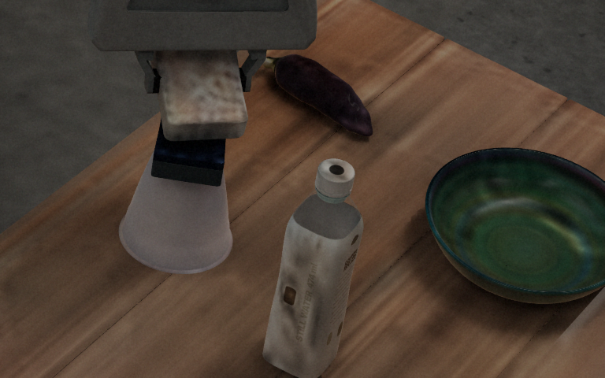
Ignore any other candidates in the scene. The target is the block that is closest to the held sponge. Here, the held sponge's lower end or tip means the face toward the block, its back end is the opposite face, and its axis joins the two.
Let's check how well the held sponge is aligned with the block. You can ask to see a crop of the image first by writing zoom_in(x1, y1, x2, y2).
zoom_in(100, 0, 320, 220)
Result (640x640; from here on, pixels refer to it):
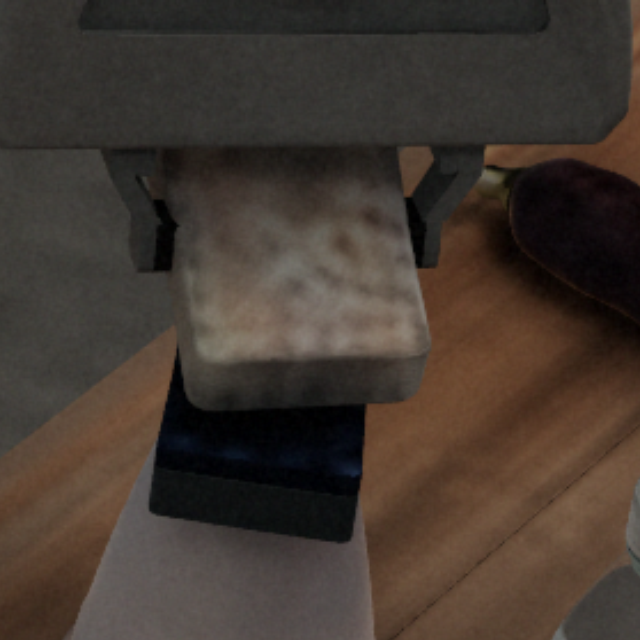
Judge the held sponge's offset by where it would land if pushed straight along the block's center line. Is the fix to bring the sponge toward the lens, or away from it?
Toward the lens, 18.0 mm.
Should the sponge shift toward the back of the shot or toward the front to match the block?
Toward the front
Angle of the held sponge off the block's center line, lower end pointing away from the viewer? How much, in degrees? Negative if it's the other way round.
14
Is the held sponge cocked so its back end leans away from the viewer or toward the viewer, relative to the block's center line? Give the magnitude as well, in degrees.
toward, 14 deg
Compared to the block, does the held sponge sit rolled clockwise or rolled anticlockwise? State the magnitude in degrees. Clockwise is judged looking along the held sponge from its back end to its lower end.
anticlockwise, 14 deg
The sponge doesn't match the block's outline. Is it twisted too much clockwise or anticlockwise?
anticlockwise
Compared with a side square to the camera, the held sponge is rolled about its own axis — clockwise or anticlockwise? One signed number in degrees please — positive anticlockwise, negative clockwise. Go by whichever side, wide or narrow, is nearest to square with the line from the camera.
18
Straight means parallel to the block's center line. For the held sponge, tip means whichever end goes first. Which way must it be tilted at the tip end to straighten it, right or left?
right
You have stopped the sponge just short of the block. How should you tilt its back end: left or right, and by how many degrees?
Left, 3°
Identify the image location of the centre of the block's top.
(274, 335)
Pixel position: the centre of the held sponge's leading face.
(280, 259)
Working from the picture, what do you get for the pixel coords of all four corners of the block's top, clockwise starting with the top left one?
(190, 200), (387, 227), (362, 477), (155, 448)
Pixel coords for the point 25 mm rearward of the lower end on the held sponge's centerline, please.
(291, 208)
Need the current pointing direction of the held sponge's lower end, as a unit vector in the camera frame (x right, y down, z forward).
[-0.17, 0.59, 0.79]
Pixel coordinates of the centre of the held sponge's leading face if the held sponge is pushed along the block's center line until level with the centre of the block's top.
(274, 299)
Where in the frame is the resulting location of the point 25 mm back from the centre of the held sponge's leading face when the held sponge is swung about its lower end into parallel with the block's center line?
(289, 194)
